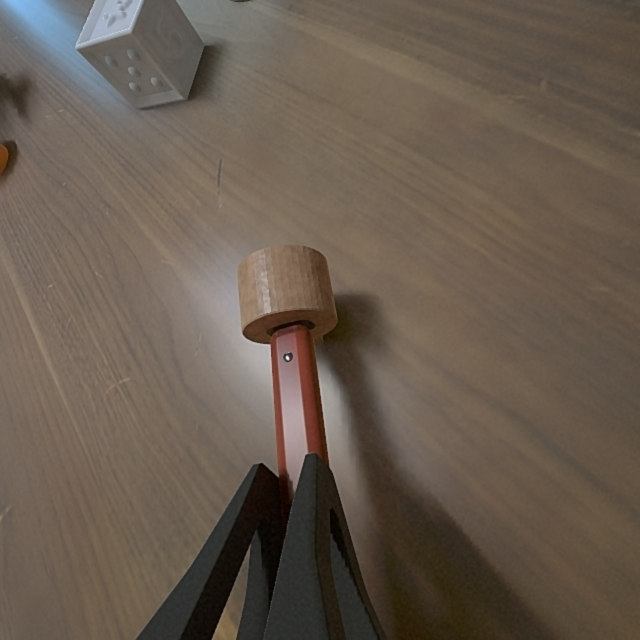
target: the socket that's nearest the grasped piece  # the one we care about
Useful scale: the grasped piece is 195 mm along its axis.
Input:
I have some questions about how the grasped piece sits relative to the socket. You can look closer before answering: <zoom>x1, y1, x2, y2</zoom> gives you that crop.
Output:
<zoom>190, 280, 380, 470</zoom>
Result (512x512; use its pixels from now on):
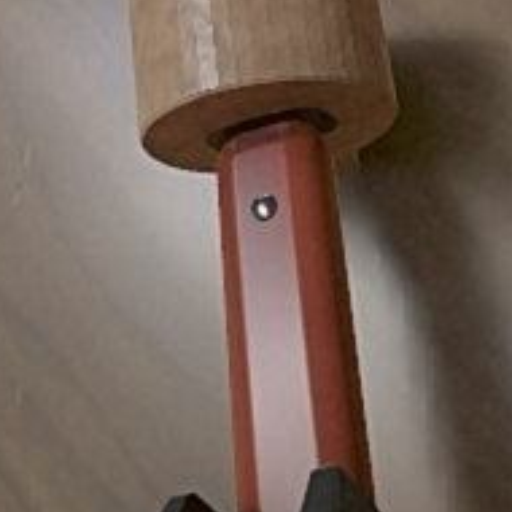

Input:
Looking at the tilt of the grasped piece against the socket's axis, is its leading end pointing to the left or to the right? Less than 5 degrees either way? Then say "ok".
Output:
ok

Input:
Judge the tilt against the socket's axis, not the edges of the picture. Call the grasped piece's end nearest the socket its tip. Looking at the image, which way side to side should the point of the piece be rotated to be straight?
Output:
Left

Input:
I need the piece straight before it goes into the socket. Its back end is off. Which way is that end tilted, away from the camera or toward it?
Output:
Toward the camera.

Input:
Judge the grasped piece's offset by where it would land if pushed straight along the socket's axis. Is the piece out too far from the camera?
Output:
No

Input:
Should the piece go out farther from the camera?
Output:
Yes

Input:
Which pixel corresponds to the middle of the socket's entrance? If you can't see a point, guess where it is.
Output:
x=271, y=132

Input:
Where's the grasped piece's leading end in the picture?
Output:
x=272, y=133

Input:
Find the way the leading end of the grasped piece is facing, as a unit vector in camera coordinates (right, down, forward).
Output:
[-0.12, -0.88, 0.46]

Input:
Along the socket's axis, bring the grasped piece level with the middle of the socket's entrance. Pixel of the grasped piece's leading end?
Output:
x=271, y=126

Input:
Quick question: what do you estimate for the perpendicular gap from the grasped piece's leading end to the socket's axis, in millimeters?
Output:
2
